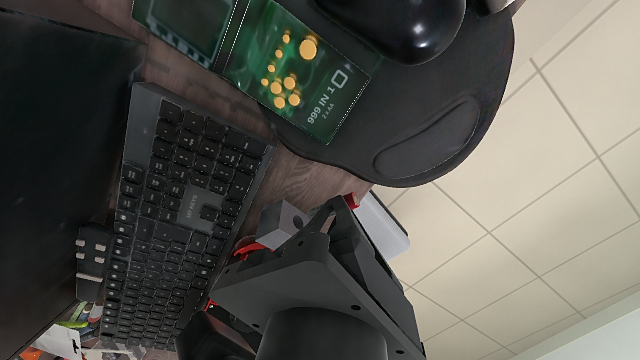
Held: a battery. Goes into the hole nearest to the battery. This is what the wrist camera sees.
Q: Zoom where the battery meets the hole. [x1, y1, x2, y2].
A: [240, 140, 360, 260]
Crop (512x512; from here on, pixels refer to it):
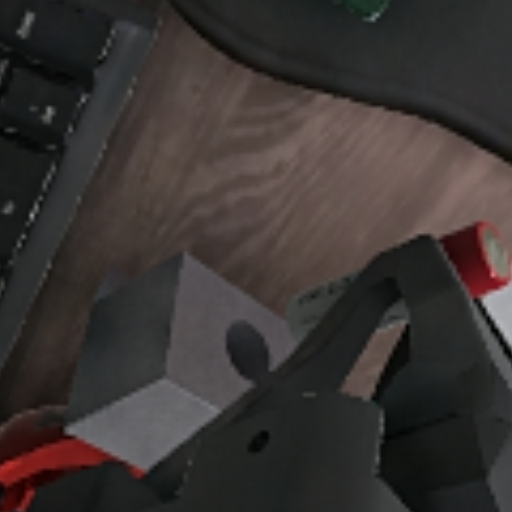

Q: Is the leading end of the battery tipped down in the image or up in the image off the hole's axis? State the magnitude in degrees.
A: Up, 5°

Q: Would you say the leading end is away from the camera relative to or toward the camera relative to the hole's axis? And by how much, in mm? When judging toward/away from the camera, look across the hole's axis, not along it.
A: Toward, 8.1 mm
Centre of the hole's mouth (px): (248, 351)
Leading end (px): (304, 325)
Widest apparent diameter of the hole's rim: 66 px
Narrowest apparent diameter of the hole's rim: 40 px
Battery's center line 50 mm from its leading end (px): (501, 250)
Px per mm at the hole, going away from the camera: 2.5
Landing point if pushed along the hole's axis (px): (230, 361)
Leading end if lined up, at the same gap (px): (320, 315)
